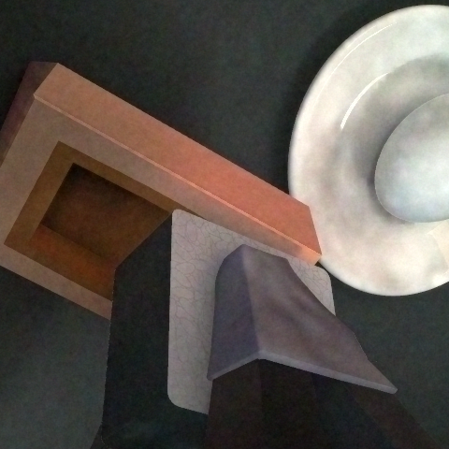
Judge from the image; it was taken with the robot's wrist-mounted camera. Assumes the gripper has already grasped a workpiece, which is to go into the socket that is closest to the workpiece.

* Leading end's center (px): [222, 266]
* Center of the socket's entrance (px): [130, 247]
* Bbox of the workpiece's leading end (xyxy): [115, 206, 329, 315]
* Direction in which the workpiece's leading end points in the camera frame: [0.02, -0.80, 0.61]
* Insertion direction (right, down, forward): [0.05, -0.47, 0.88]
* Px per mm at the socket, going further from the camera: 4.1
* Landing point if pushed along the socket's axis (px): [222, 244]
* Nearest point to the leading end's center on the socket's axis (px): [125, 269]

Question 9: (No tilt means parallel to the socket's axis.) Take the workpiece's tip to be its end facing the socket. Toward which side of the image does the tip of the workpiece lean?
Left

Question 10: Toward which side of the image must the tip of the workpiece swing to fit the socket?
Right

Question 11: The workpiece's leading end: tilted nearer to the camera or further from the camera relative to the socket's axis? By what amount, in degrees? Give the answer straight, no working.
24.3° nearer

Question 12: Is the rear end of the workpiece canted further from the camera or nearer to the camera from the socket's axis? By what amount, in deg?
24.3° further

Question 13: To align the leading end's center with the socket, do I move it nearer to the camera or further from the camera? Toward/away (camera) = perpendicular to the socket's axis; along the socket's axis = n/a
Further

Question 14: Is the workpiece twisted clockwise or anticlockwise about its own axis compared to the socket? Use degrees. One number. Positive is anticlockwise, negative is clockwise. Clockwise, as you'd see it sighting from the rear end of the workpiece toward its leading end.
-3.0
